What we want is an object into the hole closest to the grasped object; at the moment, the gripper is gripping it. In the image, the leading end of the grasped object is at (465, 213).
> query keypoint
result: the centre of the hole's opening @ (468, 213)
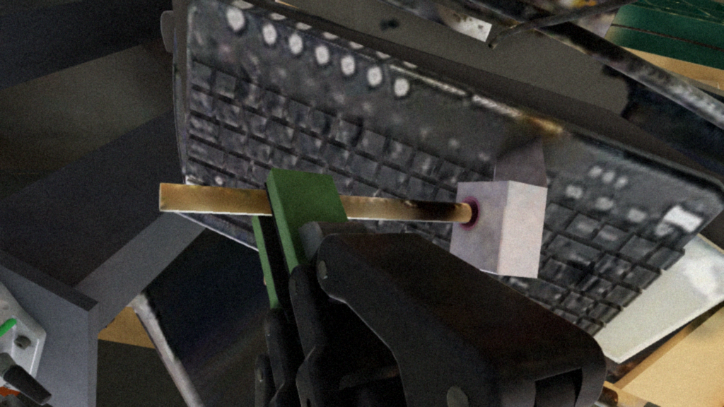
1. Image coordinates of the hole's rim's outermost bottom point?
(466, 227)

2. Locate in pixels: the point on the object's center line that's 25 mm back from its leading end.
(419, 210)

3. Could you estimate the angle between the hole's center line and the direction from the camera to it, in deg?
52

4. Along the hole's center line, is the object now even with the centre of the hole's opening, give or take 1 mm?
no

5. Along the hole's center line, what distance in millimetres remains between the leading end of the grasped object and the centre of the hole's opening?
4.1 mm

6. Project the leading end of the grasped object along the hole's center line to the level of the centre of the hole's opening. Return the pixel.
(472, 214)

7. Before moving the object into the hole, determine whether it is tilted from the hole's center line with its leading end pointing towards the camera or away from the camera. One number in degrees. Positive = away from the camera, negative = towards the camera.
5

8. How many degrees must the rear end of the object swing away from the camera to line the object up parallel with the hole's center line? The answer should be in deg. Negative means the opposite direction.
5

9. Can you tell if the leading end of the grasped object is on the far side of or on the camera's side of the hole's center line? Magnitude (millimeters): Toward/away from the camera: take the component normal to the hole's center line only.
2.9 mm to the camera's side

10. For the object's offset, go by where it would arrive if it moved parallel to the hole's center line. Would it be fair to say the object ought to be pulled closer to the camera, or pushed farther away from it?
pushed

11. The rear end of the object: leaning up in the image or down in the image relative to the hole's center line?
down

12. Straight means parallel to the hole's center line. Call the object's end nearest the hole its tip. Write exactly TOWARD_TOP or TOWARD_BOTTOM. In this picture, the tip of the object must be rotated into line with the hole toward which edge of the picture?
TOWARD_BOTTOM
